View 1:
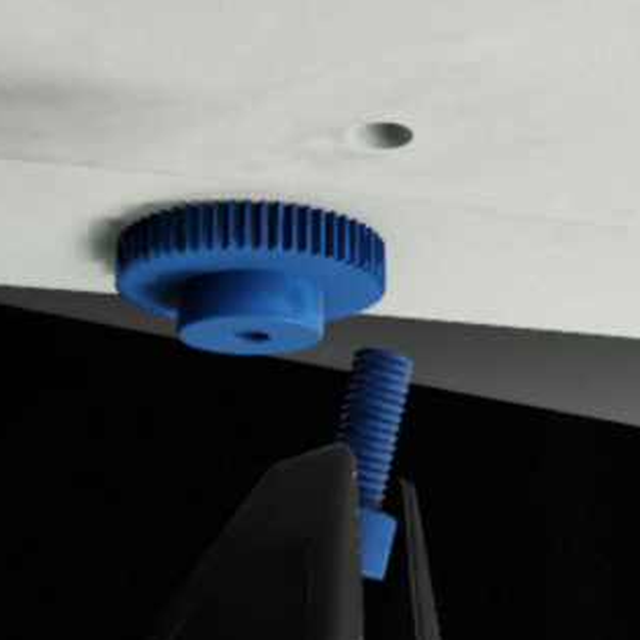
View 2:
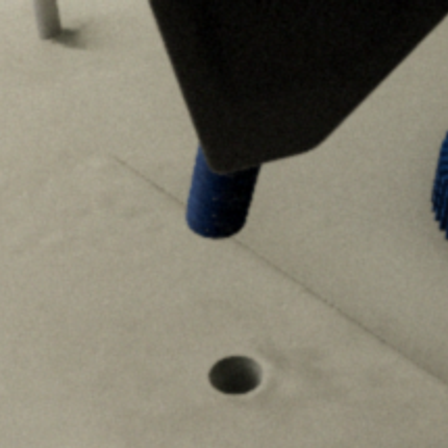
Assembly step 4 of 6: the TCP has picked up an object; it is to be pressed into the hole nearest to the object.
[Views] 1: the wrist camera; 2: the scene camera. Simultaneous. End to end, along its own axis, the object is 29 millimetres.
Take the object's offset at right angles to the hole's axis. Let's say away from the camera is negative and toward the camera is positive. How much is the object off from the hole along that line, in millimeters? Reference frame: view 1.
+5 mm
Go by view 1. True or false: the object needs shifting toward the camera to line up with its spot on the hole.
False
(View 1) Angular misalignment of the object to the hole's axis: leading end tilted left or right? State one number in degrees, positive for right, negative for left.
14
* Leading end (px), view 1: [384, 358]
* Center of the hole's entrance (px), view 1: [382, 137]
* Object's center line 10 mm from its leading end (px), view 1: [367, 430]
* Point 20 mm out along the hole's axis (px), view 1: [384, 265]
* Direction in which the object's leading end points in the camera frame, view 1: [0.23, -0.95, 0.23]
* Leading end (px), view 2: [215, 217]
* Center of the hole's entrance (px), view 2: [236, 374]
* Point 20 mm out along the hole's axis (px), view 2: [234, 281]
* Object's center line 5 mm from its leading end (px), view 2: [222, 188]
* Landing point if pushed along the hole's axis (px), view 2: [222, 393]
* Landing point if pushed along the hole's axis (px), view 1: [380, 122]
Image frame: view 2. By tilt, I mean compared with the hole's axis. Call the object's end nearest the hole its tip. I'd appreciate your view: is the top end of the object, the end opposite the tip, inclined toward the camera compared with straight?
Yes
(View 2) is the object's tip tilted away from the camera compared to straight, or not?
yes
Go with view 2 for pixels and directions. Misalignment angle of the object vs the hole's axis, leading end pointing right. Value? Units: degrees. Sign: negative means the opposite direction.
-12
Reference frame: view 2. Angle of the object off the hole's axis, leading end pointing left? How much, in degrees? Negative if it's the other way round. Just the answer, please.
12
